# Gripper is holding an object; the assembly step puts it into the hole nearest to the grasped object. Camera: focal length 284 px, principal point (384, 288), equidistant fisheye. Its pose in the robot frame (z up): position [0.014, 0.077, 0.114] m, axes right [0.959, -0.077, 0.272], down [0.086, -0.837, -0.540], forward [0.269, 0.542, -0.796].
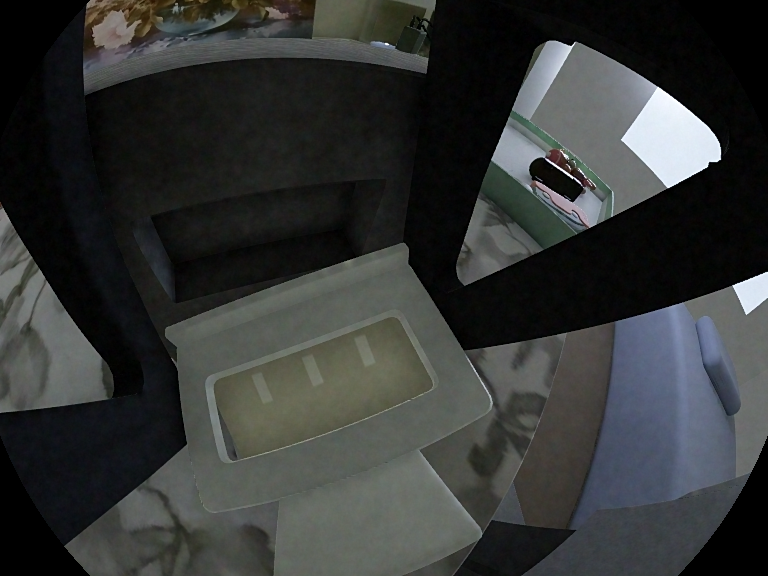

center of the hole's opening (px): (265, 243)
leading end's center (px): (295, 317)
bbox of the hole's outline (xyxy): [127, 178, 388, 304]
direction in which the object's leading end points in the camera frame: [-0.40, -0.75, 0.53]
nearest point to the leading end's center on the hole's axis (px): (283, 306)
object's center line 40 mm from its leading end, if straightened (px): (377, 505)
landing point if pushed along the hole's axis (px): (276, 257)
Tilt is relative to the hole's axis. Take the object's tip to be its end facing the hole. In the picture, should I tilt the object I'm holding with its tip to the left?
Yes
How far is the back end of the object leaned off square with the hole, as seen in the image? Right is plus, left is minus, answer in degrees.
-2°
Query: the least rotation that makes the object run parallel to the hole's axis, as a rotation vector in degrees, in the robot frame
[7, 3, 3]
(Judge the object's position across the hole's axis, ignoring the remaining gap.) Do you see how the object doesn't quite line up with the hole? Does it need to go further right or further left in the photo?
It needs to go further left.
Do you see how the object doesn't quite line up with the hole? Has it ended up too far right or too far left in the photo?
It's ended up too far right.
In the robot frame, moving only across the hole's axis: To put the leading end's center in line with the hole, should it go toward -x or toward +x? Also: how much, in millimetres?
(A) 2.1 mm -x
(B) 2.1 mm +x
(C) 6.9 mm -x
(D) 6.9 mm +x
A
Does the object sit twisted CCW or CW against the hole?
It sits twisted 14° CCW.
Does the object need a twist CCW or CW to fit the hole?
It needs a 14° twist CW.
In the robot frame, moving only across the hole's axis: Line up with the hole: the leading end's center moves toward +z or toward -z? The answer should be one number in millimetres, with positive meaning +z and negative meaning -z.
5.7
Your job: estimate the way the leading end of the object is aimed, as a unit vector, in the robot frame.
[-0.31, 0.94, -0.13]
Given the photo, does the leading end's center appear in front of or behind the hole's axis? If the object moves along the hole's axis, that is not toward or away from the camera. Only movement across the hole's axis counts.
behind
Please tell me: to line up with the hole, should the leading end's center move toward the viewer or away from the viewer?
toward
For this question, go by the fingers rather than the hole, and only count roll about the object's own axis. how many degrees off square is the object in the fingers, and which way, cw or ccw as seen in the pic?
12° ccw
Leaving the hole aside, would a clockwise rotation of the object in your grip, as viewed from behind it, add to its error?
No
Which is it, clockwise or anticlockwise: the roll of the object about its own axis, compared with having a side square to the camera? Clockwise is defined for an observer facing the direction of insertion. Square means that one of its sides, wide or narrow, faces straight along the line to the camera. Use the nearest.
anticlockwise
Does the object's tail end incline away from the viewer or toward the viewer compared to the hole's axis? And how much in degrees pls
toward, 8 deg
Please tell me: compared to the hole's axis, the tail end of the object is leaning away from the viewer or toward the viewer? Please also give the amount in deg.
toward, 8 deg
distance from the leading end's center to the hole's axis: 6.2 mm
